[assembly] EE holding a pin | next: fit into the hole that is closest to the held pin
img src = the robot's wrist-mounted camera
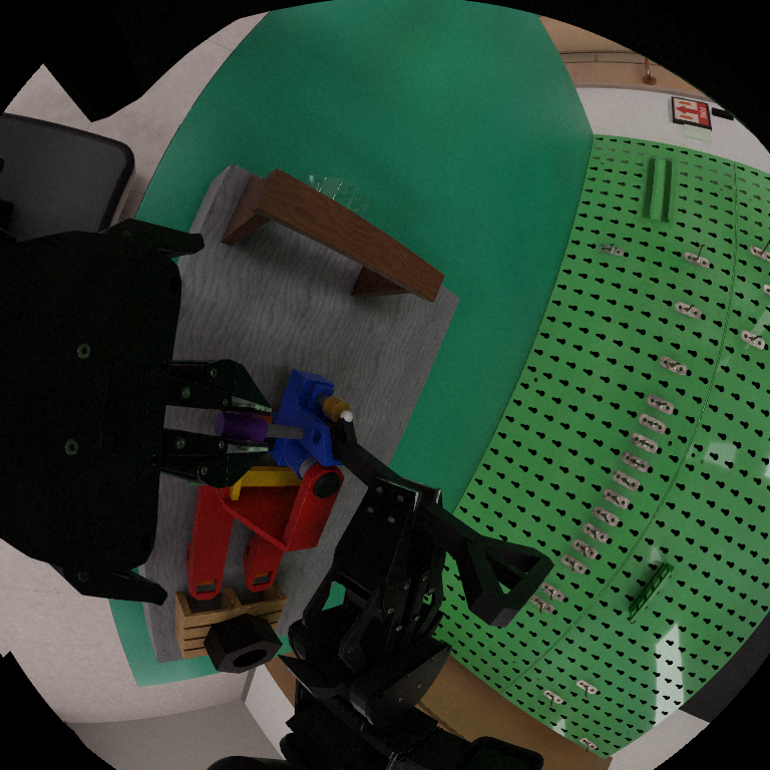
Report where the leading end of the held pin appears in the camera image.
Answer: (301, 433)
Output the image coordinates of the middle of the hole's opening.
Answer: (315, 436)
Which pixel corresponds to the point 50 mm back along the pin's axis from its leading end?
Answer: (232, 426)
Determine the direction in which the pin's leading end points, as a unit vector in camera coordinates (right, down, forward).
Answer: [0.61, 0.17, 0.77]
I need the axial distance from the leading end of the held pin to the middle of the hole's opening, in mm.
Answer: 4.5 mm
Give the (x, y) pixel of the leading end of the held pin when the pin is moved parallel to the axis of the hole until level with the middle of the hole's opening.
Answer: (307, 434)
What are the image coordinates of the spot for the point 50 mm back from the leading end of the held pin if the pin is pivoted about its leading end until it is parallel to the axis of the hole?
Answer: (229, 426)
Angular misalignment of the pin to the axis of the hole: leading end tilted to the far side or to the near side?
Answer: far side
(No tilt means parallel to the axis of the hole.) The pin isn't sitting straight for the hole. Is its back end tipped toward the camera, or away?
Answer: Toward
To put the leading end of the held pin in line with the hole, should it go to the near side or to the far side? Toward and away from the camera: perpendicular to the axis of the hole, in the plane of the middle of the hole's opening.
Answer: near side
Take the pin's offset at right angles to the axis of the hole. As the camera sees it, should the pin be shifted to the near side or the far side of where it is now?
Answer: the near side
